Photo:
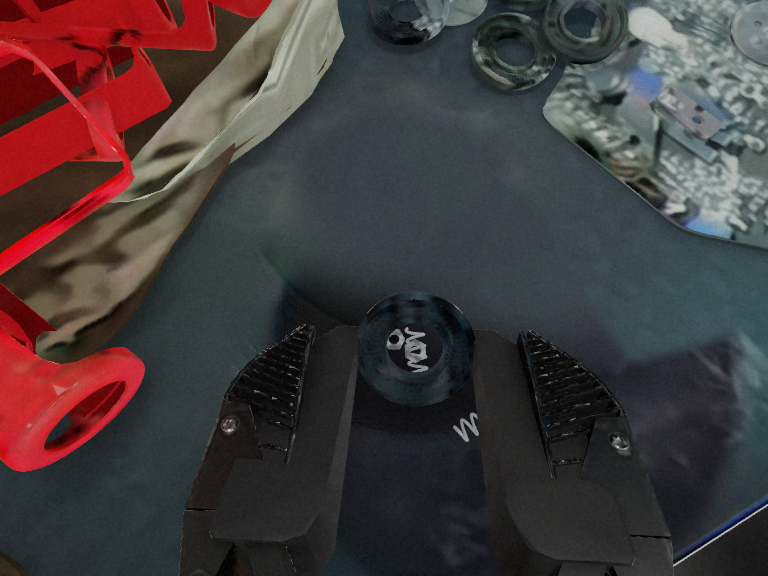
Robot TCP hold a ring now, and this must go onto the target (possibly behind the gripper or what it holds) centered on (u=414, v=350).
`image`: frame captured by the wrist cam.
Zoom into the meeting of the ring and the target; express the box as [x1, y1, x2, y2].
[330, 270, 530, 470]
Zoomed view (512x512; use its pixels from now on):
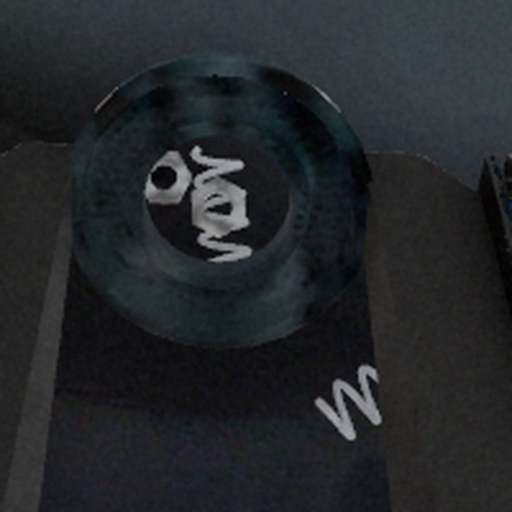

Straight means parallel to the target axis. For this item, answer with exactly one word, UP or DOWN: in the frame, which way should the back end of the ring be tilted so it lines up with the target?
UP

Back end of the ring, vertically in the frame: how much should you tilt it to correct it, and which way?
27.8°, up
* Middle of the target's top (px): (217, 206)
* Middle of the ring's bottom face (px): (217, 194)
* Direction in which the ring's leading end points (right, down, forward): [0.09, -0.23, 0.97]
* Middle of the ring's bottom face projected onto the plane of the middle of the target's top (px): (214, 204)

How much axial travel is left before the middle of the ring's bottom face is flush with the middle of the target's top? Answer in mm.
Unclear from nearly end-on: about 8 to 27 mm. A look from the side would settle it.

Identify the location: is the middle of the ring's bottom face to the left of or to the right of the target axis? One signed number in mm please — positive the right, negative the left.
-0.4

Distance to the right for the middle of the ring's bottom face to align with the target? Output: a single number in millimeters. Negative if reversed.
0.4
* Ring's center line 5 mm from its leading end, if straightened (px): (218, 191)
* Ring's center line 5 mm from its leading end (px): (216, 206)
